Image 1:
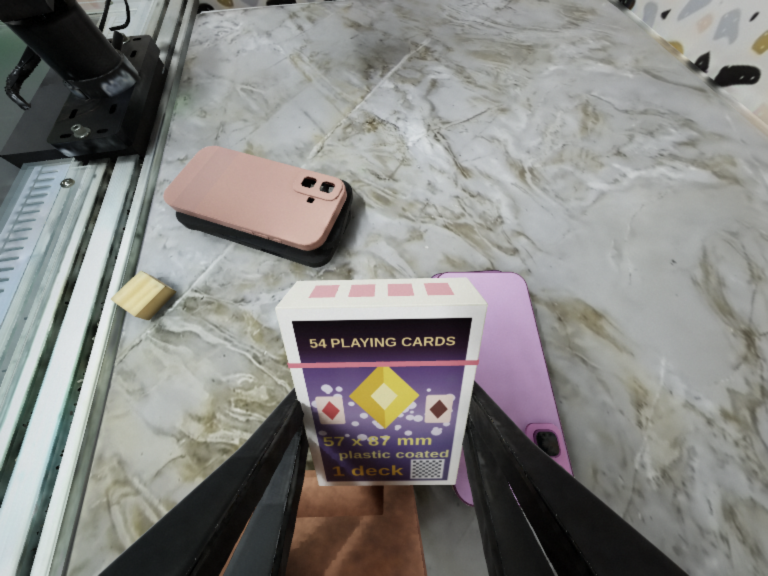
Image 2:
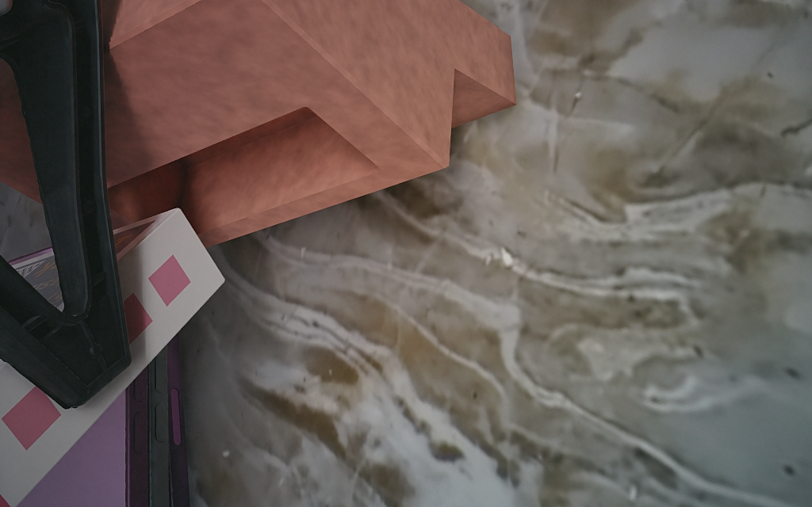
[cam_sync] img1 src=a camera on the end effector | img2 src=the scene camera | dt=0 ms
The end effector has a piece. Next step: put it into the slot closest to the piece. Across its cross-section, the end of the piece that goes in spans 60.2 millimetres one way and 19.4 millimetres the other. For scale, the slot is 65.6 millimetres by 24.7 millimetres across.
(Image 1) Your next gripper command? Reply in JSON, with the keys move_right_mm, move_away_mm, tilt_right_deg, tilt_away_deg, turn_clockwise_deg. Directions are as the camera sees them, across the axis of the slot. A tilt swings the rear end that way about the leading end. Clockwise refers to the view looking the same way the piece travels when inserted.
{"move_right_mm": -34.3, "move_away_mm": 5.4, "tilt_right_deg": 4, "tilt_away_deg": 30, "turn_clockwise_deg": -1}
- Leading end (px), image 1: (386, 462)
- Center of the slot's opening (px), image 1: (313, 495)
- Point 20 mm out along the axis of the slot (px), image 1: (313, 450)
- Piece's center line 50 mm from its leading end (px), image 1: (384, 384)
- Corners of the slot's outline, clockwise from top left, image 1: (257, 479), (383, 475), (383, 515), (227, 519)
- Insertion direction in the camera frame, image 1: [0.03, 0.99, -0.10]
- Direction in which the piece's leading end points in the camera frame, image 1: [0.02, 0.91, 0.42]
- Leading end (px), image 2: (112, 272)
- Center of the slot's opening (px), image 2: (229, 183)
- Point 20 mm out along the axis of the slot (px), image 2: (213, 263)
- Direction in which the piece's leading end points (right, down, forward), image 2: [0.36, -0.53, 0.77]
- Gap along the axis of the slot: 14 mm
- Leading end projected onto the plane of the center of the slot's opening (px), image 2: (125, 222)
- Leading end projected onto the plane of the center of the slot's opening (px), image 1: (387, 492)
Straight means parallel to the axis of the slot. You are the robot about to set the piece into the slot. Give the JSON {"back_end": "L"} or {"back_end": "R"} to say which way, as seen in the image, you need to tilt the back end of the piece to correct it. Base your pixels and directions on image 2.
{"back_end": "R"}
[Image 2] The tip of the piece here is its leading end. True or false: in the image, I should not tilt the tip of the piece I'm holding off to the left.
False
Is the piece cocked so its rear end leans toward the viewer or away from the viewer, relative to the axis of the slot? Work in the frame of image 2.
Toward
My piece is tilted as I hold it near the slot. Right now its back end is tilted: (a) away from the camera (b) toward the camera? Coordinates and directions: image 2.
b
